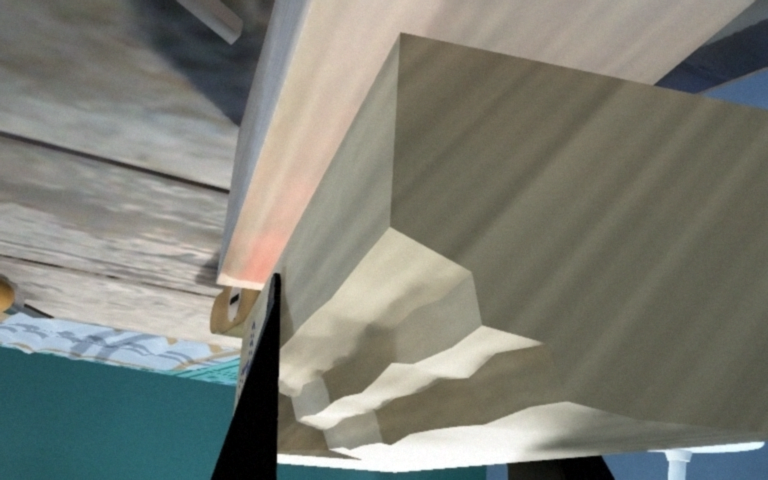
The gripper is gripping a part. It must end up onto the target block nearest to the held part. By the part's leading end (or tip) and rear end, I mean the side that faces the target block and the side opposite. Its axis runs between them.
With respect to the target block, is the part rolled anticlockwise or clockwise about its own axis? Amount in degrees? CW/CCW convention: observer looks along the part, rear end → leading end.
0 degrees
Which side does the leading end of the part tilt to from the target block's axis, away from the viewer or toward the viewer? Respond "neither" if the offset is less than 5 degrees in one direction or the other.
neither
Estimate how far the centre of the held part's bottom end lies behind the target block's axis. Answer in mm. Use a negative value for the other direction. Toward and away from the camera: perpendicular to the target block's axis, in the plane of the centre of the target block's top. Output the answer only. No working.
+4.8
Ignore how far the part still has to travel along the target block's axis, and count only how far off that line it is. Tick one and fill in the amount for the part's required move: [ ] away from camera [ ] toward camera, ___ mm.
Toward camera, 4.8 mm
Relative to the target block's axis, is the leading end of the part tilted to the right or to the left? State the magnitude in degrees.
0 degrees
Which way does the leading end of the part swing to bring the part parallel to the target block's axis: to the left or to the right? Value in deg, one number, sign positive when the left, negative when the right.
0
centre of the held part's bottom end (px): (401, 260)
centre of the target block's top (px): (377, 198)
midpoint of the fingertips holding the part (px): (396, 300)
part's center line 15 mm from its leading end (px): (394, 377)
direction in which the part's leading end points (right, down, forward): [0.06, -0.95, 0.32]
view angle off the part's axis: 73 degrees
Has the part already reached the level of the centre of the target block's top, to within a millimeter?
no
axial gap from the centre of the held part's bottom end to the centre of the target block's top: 6.3 mm
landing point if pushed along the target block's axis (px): (405, 214)
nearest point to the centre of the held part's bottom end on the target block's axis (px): (374, 246)
